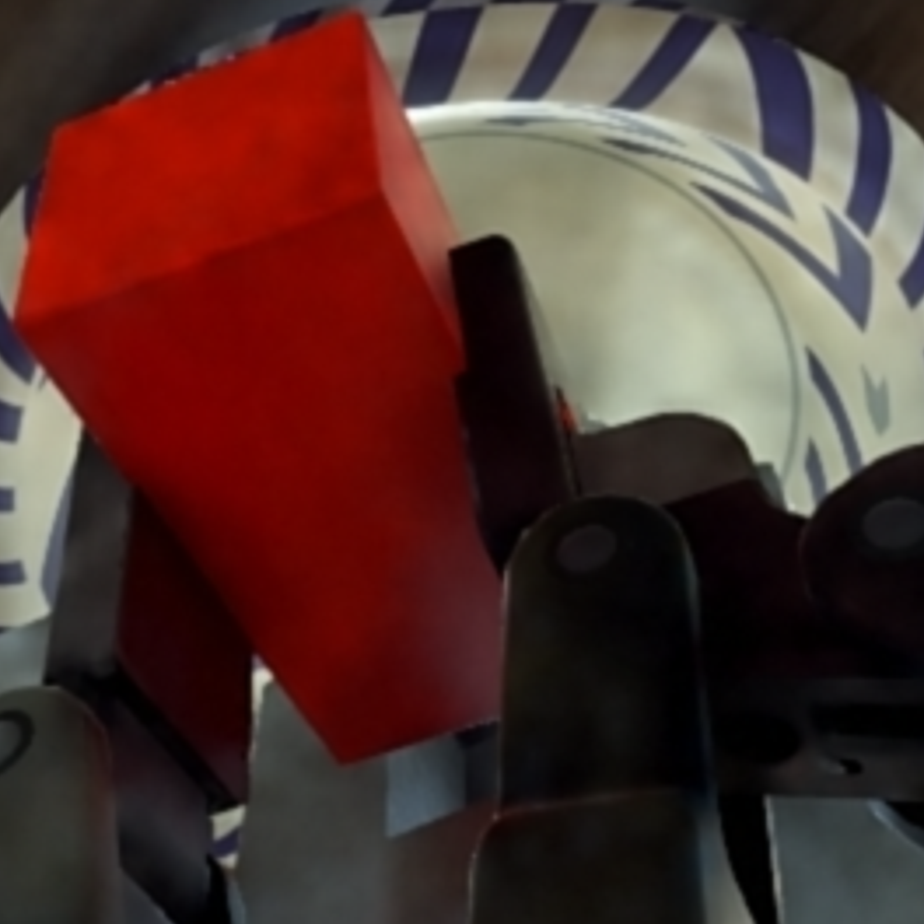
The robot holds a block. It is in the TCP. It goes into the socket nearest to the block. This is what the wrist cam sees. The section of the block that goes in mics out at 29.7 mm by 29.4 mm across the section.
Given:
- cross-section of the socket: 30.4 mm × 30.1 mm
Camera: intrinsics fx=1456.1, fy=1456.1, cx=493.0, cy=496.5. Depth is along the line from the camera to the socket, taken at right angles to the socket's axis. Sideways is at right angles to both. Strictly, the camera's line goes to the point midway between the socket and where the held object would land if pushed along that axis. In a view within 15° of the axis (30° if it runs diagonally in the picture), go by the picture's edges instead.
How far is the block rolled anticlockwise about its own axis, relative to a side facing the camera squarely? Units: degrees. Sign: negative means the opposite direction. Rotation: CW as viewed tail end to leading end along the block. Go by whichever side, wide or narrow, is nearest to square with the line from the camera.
-17
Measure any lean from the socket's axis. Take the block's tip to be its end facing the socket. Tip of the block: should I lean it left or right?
Right.
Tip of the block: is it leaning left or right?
Left.
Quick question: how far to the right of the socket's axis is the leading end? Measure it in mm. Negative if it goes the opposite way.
-0.1
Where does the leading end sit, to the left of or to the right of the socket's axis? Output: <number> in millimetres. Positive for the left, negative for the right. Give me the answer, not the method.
0.1
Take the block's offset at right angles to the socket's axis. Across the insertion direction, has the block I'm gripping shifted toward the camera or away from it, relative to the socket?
It has shifted away from the camera.
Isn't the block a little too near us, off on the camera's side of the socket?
No
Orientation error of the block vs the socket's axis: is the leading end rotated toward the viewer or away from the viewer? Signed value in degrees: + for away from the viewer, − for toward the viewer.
13
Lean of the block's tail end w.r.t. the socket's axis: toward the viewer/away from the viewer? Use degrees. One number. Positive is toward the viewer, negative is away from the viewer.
13
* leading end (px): (461, 620)
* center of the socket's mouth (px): (508, 687)
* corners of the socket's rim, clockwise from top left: (390, 652), (621, 550), (653, 731), (382, 841)
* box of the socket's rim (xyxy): [382, 550, 653, 841]
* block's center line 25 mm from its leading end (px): (369, 459)
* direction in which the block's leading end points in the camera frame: [0.33, 0.67, 0.67]
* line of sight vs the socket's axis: 54°
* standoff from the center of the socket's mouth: 9.4 mm
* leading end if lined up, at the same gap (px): (467, 627)
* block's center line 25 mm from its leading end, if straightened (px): (337, 444)
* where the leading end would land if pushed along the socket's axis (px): (502, 679)
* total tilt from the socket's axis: 13°
